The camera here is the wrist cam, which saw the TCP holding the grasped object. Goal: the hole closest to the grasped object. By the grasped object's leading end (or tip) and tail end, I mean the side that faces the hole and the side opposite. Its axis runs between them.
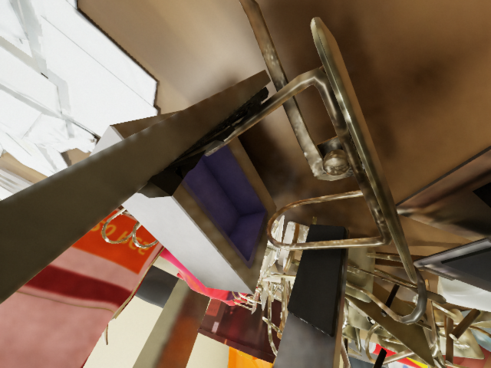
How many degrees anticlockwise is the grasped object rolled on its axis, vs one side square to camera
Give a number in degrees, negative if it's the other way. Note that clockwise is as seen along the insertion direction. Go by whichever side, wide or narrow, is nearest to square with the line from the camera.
24.8
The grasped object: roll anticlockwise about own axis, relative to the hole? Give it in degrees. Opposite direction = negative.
-0.7
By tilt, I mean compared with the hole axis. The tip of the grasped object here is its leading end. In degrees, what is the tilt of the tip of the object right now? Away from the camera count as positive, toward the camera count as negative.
+11.7°
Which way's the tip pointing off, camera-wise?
Away from the camera.
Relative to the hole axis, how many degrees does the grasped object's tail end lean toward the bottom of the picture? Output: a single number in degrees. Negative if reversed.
0.1
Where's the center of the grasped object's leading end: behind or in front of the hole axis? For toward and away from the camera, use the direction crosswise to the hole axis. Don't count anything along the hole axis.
Behind
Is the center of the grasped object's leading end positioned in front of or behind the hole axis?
Behind
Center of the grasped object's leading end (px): [244, 189]
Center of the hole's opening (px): [231, 192]
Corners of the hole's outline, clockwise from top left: [165, 156], [217, 130], [265, 210], [248, 262]
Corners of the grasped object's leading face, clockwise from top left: [206, 150], [219, 142], [272, 218], [266, 231]
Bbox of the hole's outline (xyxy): [165, 130, 265, 262]
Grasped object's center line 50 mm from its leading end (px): [310, 168]
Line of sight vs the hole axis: 52.1 deg
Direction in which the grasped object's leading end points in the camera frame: [-0.68, 0.24, 0.69]
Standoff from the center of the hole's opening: 3.4 mm
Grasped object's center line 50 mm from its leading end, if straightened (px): [314, 166]
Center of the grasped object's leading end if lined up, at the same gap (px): [235, 191]
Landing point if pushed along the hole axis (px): [240, 190]
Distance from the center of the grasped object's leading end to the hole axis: 10.6 mm
